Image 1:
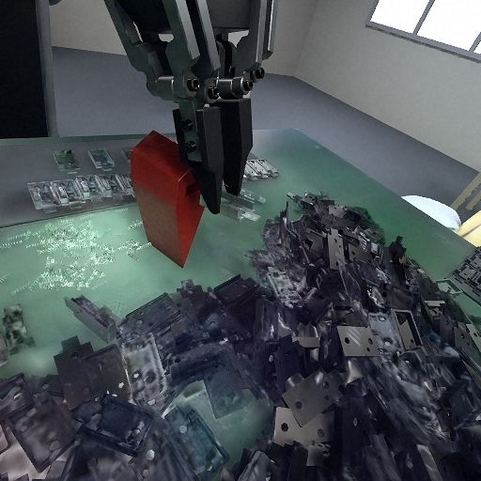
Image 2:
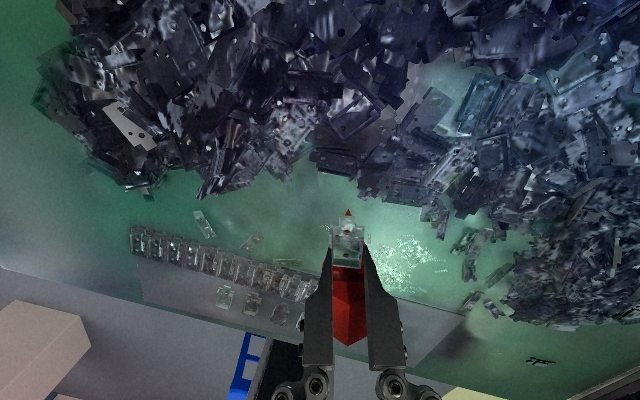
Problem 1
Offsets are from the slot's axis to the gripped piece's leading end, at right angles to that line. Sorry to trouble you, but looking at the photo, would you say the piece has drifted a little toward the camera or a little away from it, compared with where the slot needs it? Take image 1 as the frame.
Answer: away
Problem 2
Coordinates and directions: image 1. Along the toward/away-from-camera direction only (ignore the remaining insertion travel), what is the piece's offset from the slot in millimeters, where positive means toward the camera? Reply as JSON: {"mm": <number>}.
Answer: {"mm": -3.6}
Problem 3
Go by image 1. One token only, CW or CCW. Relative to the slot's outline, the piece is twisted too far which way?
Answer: CW
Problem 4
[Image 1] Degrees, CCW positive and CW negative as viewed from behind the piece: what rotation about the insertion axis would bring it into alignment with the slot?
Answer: 5°
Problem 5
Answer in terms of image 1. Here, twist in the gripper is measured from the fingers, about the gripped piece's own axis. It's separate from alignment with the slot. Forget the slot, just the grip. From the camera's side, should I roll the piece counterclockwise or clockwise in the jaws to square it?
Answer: counterclockwise
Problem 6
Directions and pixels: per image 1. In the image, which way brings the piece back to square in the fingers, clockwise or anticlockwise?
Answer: anticlockwise
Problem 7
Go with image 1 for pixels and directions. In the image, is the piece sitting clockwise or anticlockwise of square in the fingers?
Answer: clockwise
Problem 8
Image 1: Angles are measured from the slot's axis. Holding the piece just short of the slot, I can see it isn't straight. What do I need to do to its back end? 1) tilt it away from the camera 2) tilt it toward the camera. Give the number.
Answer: 1
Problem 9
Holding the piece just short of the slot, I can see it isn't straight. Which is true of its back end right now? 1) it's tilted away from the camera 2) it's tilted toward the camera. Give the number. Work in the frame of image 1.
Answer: 2
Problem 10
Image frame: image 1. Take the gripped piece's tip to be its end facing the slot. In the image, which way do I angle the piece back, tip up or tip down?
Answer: Tip up
